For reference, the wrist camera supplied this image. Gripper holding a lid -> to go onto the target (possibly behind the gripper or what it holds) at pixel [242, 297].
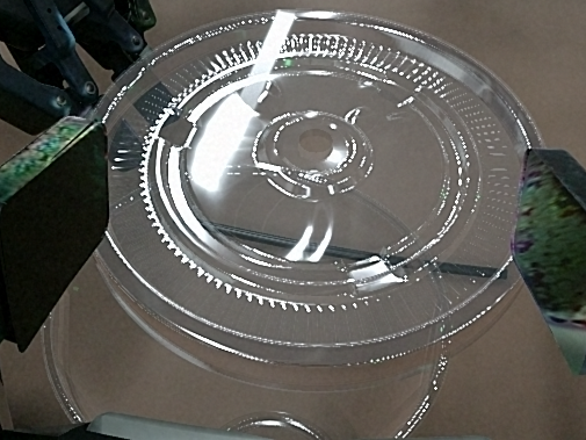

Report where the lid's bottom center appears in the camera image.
[314, 176]

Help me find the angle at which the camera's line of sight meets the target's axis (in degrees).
34.2

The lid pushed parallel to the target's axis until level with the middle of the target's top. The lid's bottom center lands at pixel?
[312, 249]

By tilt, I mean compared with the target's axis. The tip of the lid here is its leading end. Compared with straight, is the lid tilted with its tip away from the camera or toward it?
It's tilted with its tip away from the camera.

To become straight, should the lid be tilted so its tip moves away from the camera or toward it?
It should be tilted so its tip moves toward the camera.

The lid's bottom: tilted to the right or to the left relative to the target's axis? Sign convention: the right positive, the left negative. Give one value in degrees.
-0.4

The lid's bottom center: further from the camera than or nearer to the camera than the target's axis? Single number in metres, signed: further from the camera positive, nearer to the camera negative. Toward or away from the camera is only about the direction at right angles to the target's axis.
0.0140

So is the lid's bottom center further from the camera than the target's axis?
yes

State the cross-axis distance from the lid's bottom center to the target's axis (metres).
0.0224
